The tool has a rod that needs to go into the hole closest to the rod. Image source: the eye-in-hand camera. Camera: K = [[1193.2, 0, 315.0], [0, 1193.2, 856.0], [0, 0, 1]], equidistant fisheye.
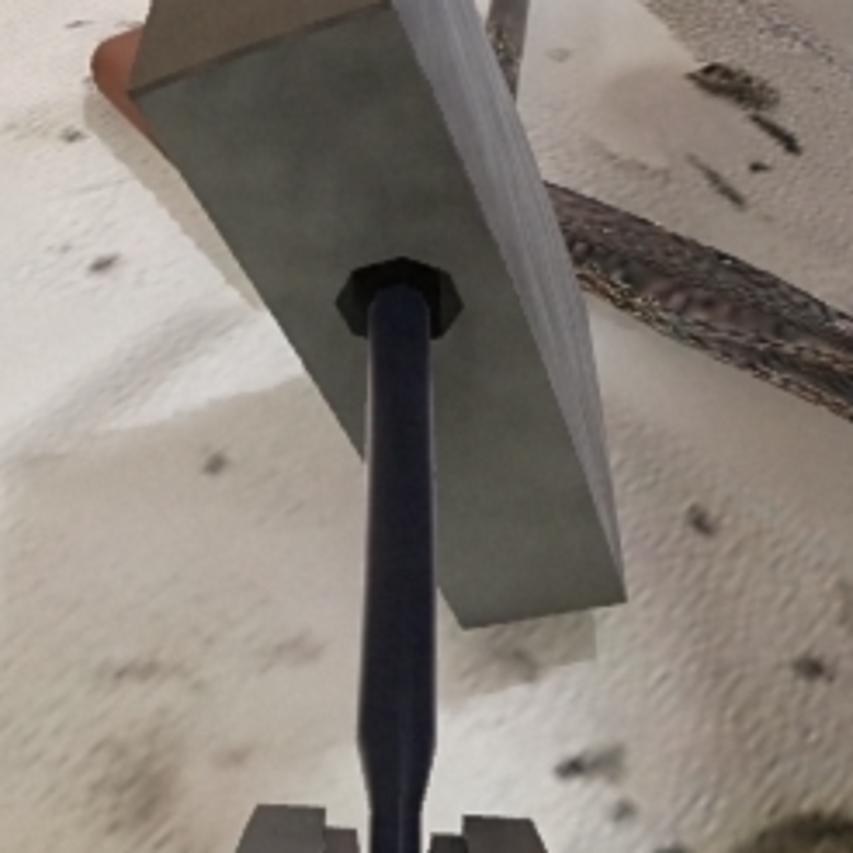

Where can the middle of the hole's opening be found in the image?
(399,304)

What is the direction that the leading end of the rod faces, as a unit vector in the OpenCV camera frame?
[0.04, -0.88, 0.48]

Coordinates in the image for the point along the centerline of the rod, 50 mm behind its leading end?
(400,797)

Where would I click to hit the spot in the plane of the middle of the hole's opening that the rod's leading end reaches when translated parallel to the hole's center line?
(398,290)

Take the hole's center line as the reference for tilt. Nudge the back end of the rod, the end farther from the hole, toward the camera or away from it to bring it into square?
Away from it

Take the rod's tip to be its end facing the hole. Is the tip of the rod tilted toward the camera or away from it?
away

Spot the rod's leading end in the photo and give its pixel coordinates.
(399,308)

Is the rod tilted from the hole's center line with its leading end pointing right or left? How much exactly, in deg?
0°

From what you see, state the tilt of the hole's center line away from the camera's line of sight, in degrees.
42°

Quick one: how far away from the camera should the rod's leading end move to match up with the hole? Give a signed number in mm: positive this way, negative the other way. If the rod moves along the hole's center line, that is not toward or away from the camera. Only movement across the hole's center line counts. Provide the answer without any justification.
2

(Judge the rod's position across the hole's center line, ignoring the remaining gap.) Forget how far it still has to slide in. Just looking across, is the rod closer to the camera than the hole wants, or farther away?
closer
